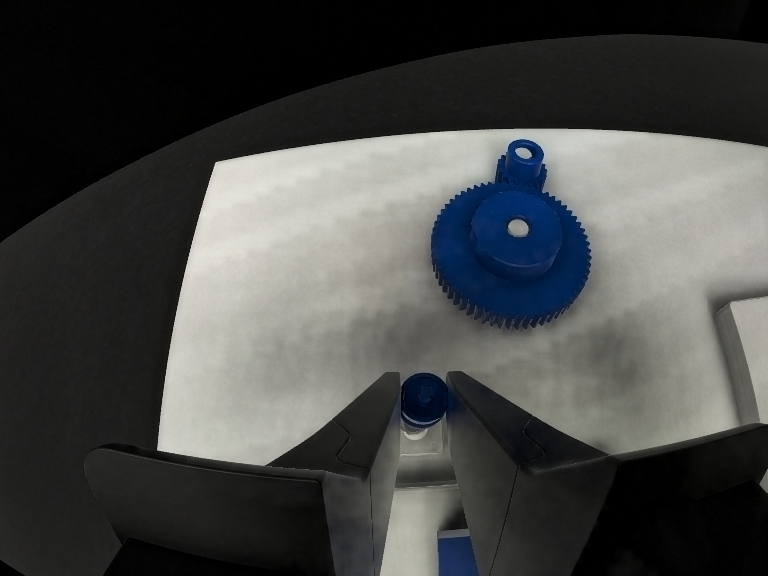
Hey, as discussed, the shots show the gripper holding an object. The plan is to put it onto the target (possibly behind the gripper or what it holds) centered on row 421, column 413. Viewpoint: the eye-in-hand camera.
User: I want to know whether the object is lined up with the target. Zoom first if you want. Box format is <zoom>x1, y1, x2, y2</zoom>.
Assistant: <zoom>370, 360, 480, 470</zoom>
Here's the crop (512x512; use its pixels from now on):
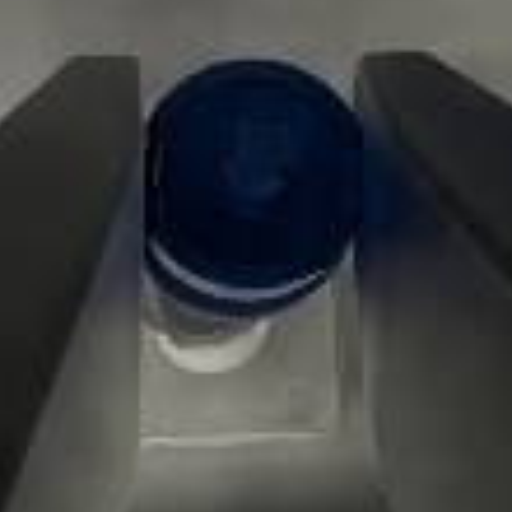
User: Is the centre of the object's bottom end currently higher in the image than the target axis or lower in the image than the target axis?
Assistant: higher
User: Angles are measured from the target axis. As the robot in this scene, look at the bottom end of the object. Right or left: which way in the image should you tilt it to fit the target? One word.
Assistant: right
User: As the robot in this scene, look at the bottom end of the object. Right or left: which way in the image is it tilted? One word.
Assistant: left
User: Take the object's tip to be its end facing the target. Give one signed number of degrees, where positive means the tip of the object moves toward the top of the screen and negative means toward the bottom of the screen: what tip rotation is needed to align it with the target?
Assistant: -2
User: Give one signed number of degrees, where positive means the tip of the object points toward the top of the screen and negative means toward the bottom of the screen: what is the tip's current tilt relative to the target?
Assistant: 2
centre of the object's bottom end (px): (237, 211)
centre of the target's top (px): (201, 286)
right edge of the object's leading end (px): (351, 207)
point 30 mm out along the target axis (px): (177, 198)
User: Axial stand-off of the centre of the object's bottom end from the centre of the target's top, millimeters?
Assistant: Hard to tell when looking along the axis: roughly 0 to 8 mm. A side view would help.
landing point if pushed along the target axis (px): (238, 218)
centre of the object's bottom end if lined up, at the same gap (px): (200, 280)
